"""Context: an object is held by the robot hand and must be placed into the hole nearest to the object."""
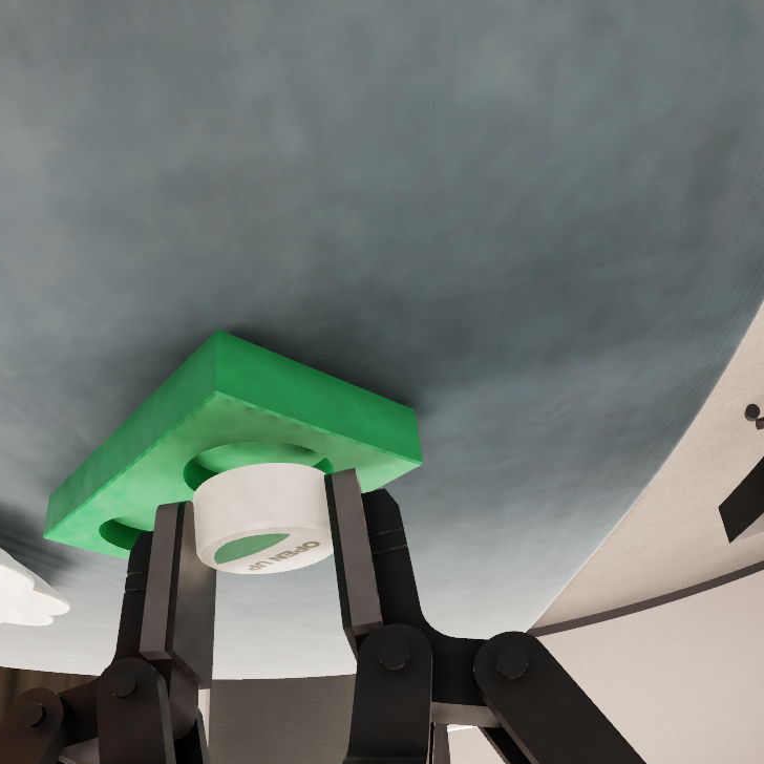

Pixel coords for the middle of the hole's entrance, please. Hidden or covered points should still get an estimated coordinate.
x=258, y=477
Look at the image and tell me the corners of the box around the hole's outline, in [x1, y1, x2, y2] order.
[183, 441, 334, 506]
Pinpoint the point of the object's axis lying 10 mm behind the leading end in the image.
x=268, y=536
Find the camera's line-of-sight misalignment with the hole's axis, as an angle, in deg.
65°
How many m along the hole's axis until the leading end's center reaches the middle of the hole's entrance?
0.0089 m
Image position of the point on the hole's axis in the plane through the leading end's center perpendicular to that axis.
x=258, y=510
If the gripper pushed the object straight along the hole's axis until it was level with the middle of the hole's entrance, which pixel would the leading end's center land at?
x=263, y=460
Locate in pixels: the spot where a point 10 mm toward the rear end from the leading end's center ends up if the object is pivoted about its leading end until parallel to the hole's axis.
x=264, y=536
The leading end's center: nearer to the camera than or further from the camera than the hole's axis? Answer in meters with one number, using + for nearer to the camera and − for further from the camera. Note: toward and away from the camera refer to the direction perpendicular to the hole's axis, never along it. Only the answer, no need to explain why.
0.0091
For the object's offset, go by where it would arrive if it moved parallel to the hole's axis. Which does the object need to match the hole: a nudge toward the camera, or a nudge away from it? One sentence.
It needs a nudge away from the camera.
